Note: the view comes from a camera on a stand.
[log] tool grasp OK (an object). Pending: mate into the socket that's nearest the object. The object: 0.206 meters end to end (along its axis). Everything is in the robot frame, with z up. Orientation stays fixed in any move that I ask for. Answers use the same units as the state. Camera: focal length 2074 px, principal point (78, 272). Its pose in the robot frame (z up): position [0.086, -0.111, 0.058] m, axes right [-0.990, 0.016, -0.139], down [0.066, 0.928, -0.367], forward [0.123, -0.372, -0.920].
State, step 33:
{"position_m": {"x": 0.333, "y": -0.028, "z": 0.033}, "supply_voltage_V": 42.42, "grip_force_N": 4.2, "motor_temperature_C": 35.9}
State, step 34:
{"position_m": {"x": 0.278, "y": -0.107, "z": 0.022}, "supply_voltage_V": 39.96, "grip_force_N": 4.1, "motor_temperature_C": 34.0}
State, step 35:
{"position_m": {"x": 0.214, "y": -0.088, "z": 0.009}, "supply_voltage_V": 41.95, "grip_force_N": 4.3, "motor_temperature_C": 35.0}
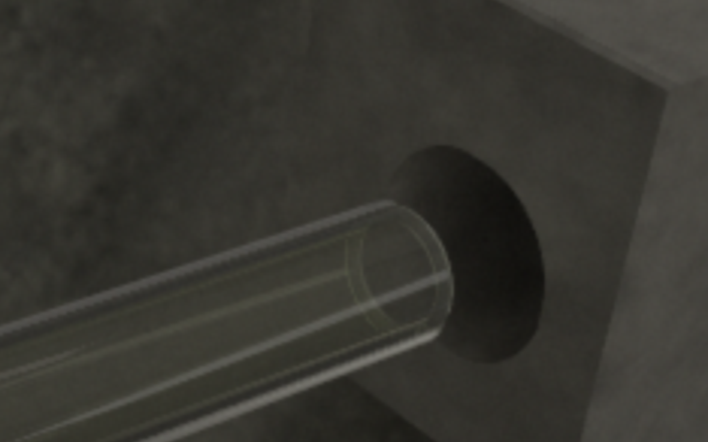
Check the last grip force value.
4.3 N

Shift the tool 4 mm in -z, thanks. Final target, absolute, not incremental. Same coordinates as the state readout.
{"x": 0.214, "y": -0.088, "z": 0.005}
